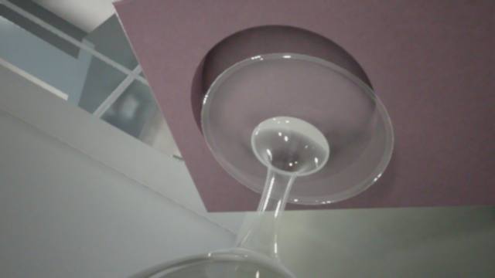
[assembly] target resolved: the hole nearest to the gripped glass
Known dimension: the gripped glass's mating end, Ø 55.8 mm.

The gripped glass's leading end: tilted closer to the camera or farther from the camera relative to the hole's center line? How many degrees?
closer, 4 deg
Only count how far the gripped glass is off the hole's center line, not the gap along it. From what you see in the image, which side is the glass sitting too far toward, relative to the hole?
The right
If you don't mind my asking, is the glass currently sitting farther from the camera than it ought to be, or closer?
farther
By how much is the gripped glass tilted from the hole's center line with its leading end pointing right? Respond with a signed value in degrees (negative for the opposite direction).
1
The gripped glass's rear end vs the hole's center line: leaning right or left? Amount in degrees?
left, 1 deg
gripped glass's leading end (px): [292, 136]
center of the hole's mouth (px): [279, 114]
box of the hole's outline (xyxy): [190, 25, 377, 183]
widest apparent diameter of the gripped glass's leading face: 193 px
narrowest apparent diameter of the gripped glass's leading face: 145 px
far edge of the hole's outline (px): [262, 179]
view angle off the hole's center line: 35 deg
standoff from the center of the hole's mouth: 7.0 mm
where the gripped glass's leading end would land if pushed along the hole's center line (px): [296, 122]
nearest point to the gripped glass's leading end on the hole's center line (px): [275, 127]
